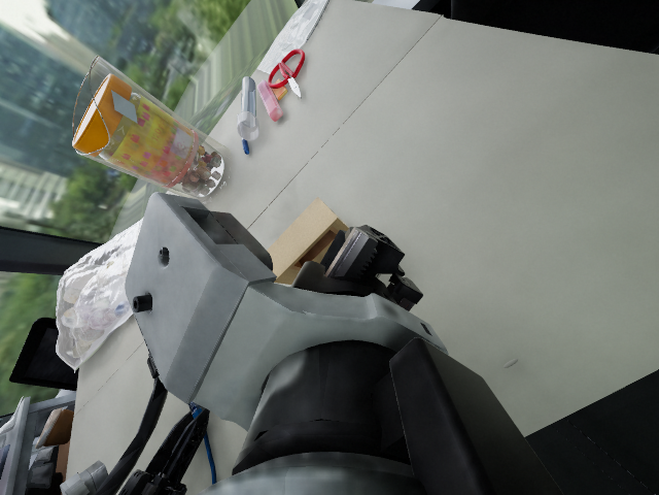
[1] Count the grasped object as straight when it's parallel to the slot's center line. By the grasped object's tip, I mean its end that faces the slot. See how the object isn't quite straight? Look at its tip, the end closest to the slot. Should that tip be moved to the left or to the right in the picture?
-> Right
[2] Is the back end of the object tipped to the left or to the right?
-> right
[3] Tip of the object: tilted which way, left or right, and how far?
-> 12° to the left
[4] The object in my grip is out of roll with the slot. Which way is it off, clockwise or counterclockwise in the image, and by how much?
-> Counterclockwise, by 13°.
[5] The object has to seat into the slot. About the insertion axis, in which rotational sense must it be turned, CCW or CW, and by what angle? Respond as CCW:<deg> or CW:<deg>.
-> CW:13
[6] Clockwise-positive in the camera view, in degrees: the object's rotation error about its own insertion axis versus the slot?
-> -13°
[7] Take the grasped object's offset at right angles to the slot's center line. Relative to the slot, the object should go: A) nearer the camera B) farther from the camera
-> B
